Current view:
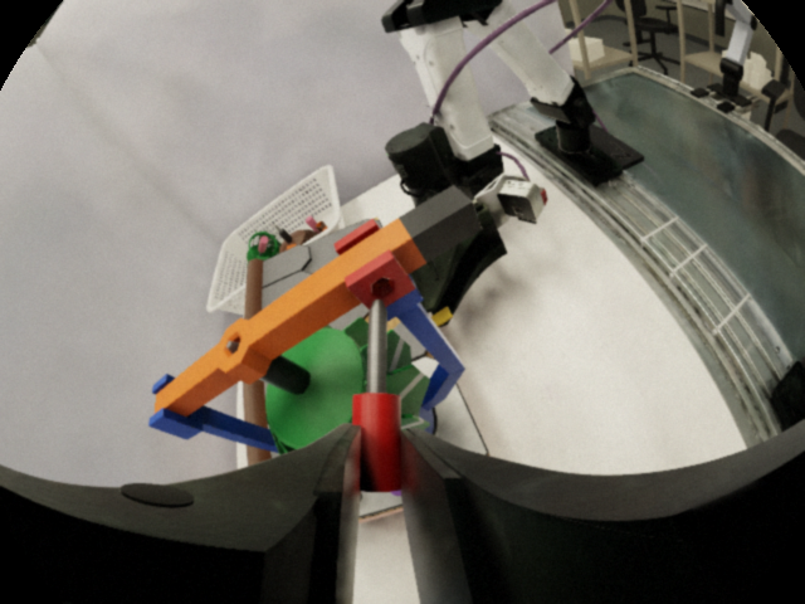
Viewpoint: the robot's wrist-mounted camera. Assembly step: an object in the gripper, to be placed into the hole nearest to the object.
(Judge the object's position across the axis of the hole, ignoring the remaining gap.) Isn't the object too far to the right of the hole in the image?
No

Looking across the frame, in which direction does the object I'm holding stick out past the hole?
To the left.

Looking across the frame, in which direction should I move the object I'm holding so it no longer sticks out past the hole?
To the right.

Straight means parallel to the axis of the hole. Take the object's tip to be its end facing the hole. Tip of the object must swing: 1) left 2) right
1

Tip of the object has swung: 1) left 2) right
2

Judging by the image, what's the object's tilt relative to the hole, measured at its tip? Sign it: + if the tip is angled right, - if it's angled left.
21°

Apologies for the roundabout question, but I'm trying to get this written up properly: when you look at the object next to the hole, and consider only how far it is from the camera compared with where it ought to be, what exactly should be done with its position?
Move it closer to the camera

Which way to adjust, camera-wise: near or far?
Near.

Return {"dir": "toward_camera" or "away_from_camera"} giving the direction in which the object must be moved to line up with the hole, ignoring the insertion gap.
{"dir": "toward_camera"}

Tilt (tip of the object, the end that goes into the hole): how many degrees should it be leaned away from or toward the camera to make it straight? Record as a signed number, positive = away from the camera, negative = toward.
13°

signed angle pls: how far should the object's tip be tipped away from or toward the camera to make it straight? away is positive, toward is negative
+13°

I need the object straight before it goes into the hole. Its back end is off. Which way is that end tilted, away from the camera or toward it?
Away from the camera.
